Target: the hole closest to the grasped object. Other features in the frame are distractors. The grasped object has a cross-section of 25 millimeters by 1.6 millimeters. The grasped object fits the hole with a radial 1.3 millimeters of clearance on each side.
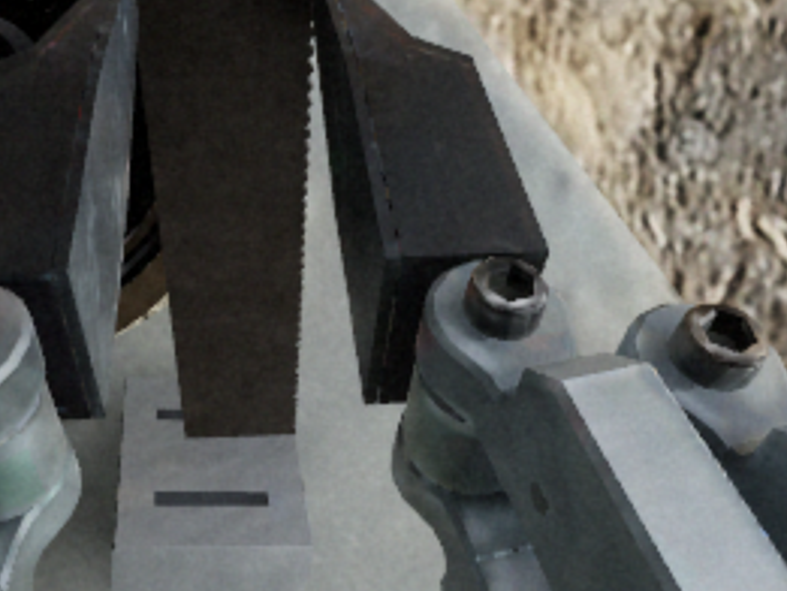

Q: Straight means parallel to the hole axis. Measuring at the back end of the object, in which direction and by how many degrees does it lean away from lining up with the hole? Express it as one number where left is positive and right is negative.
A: +6°

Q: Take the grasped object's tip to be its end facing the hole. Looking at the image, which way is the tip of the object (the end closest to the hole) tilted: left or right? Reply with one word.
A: right

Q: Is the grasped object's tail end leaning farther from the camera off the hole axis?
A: no

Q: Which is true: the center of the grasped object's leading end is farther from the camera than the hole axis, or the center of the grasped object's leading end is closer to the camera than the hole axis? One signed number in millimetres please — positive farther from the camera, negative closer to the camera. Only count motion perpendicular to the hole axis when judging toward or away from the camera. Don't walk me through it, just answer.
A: -0.8
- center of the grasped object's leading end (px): [240, 433]
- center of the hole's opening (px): [211, 498]
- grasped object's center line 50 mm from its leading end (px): [235, 288]
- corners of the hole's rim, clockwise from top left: [154, 491], [267, 491], [268, 505], [154, 505]
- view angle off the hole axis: 40°
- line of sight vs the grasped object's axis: 31°
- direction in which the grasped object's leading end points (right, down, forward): [0.00, 0.73, 0.69]
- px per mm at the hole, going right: 4.1
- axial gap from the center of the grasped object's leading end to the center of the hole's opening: 23.9 mm
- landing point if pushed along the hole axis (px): [230, 503]
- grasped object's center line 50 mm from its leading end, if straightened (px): [267, 251]
